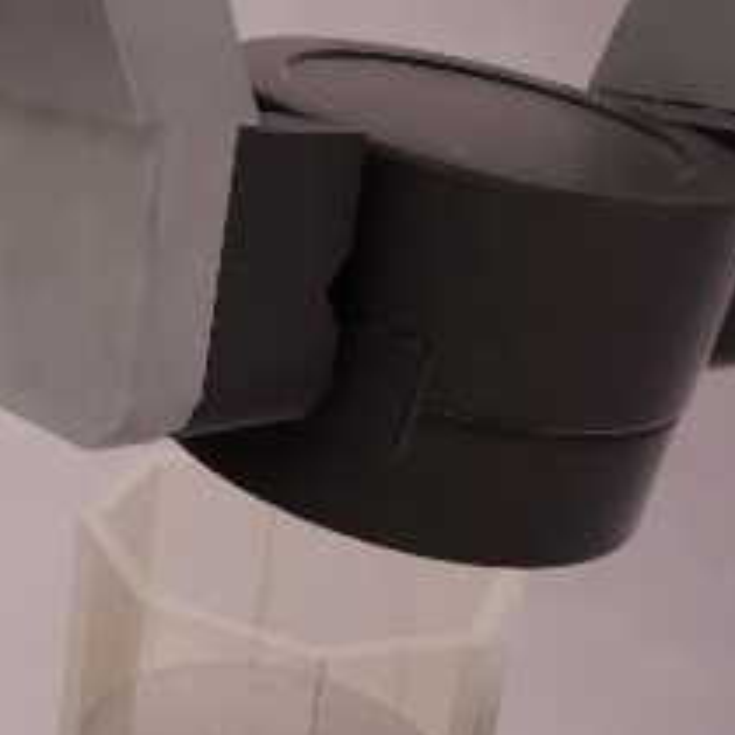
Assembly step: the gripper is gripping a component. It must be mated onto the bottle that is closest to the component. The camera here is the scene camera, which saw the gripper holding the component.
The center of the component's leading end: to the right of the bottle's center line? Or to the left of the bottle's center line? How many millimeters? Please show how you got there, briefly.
Bottom at (382, 437), bottle at (300, 538)
Gap along the axis ≈ 6.2 mm
Pushed straight on, it lands at (369, 518)
Its miss has a component of 65.6 px to the right
Scale that way ≈ 15.4 px/mm
Offset = 65.6 / 15.4 = 4.3 mm
Answer: 4.3 mm right
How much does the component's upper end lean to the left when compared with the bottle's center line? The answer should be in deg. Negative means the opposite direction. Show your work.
Bottom at (382, 437)
20 mm back along its center line: (469, 155)
If it were straight, that would be at (428, 149)
The difference has a component of 41.6 px to the right
At about 16.68 px/mm, that's 41.6 / 16.68 = 2.5 mm
Its upper end leans asin(2.5 / 20) = 7° that way, so its bottom points to the left
Answer: -7
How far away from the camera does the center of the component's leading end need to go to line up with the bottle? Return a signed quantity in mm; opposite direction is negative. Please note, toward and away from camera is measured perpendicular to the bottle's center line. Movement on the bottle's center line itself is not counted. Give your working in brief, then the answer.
Bottom at (382, 437), bottle at (300, 538)
Gap along the axis ≈ 6.2 mm
Pushed straight on, it lands at (369, 518)
Its miss has a component of 31.2 px further from the camera
Scale that way ≈ 6.85 px/mm
Offset = 31.2 / 6.85 = 4.6 mm
Answer: -4.6
